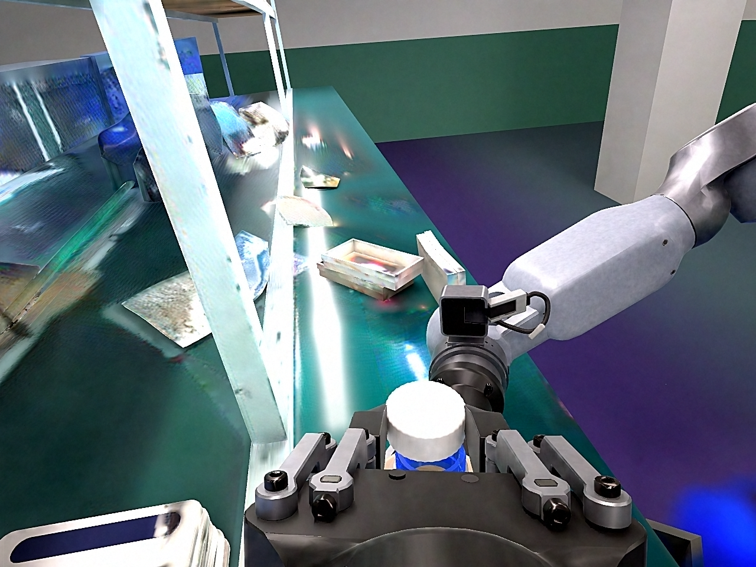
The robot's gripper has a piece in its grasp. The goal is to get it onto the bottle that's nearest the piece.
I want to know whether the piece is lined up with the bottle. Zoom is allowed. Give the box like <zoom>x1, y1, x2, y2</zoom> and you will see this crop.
<zoom>380, 390, 500, 510</zoom>
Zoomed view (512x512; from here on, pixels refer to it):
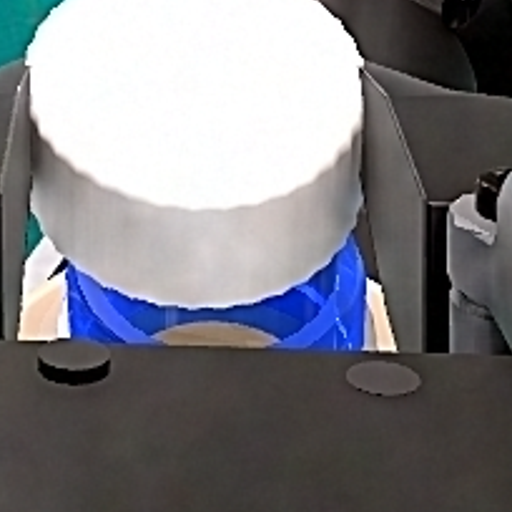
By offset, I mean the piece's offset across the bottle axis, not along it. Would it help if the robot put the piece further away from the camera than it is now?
No
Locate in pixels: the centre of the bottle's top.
(214, 252)
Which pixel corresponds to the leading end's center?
(192, 174)
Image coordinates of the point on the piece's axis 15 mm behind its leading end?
(194, 70)
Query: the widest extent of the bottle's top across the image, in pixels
286 px
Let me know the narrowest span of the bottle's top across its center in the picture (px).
220 px
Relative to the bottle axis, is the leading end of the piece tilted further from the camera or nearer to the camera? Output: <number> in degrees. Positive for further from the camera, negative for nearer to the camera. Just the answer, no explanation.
1
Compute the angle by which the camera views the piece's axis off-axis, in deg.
44°
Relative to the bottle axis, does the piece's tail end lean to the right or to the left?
right
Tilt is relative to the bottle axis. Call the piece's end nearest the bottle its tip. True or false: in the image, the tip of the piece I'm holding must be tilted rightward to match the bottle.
True
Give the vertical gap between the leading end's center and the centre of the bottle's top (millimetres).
2.5 mm
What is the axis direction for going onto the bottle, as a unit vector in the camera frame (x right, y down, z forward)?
[0.06, 0.88, 0.47]
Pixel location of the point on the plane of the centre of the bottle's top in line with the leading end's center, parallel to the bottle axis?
(193, 190)
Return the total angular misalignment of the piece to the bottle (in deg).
2°
